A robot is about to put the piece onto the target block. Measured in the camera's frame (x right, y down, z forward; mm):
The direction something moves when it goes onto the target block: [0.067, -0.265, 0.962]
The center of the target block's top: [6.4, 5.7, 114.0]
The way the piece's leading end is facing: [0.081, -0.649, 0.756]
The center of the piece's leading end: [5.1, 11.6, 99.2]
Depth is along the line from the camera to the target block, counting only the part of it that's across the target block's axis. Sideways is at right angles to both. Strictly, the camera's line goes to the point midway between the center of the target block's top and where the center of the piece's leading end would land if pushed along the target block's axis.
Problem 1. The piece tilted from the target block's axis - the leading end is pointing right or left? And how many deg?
Right, 0.5 degrees
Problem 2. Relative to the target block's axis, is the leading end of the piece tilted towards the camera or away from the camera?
Towards
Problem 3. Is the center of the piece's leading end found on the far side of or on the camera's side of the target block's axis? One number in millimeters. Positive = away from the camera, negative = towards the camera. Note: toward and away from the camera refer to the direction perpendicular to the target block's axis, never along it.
2
